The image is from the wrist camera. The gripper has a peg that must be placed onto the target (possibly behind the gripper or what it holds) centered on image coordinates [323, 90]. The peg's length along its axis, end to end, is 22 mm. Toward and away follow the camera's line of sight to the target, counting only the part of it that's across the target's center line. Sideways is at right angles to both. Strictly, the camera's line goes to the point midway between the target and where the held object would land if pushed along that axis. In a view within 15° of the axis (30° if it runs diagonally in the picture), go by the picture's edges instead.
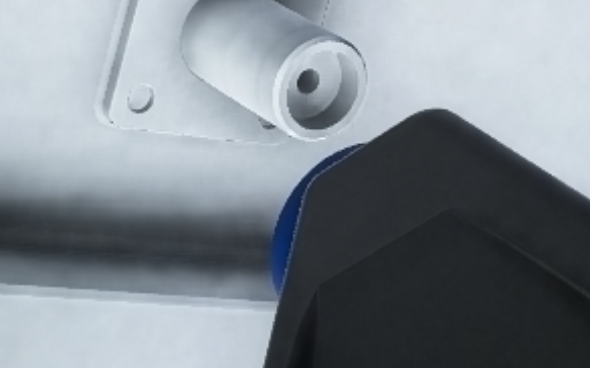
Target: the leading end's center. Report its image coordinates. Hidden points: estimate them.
(362, 242)
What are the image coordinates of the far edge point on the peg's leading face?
(435, 286)
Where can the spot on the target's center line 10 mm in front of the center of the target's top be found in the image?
(394, 132)
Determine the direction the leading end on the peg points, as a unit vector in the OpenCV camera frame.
[-0.50, -0.18, 0.84]
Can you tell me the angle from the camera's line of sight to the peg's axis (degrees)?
33
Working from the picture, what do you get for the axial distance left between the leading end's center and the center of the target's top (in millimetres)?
18.3
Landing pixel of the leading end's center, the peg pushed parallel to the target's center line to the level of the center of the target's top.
(231, 154)
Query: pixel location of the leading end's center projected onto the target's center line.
(459, 170)
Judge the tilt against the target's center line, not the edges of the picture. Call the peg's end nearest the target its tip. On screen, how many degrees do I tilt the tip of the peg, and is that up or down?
2°, up
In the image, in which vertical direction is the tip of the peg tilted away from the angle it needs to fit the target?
Down
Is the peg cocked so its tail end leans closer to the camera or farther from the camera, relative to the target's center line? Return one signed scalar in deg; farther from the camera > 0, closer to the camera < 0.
-6
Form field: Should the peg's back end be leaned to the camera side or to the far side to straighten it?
The back end should be leaned 6° to the far side.
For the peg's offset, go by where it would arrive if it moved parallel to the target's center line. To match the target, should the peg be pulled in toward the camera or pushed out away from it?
Pushed out
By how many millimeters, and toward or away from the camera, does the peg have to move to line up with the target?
4.0 mm away from the camera.
